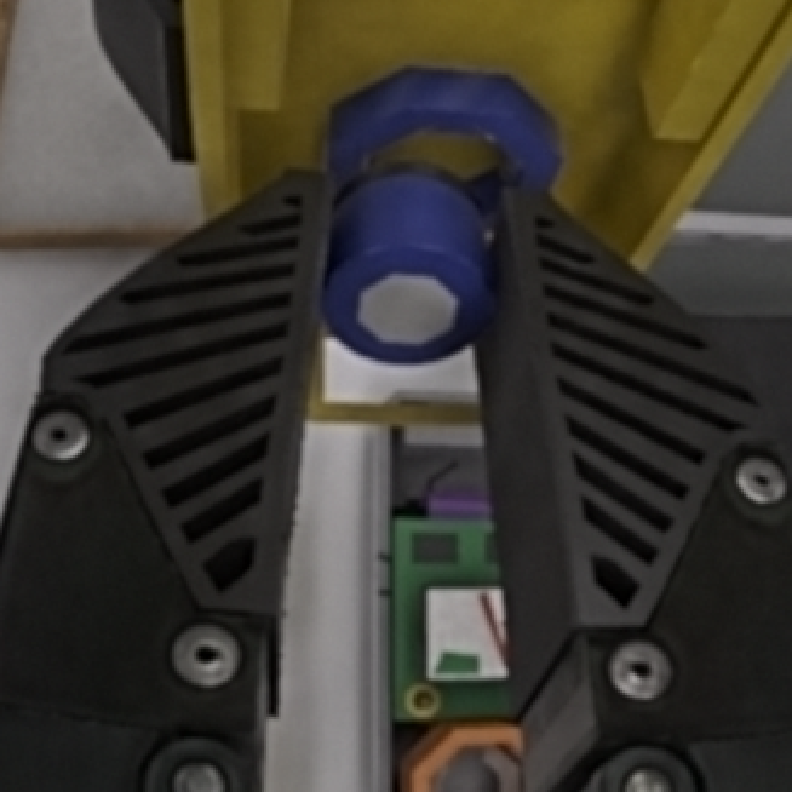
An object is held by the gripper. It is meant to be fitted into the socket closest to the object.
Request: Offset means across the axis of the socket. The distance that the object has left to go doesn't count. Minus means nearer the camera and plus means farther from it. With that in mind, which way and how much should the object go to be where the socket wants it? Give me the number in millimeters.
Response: +7.9 mm
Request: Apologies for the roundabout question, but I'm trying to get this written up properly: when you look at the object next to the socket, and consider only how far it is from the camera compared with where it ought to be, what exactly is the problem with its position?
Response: It's too close to the camera
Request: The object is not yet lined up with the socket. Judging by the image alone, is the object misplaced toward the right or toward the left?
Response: Toward the left
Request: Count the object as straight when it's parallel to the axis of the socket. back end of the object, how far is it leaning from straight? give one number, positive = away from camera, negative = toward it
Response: -19°
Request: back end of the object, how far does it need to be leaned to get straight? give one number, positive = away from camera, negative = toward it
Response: +19°
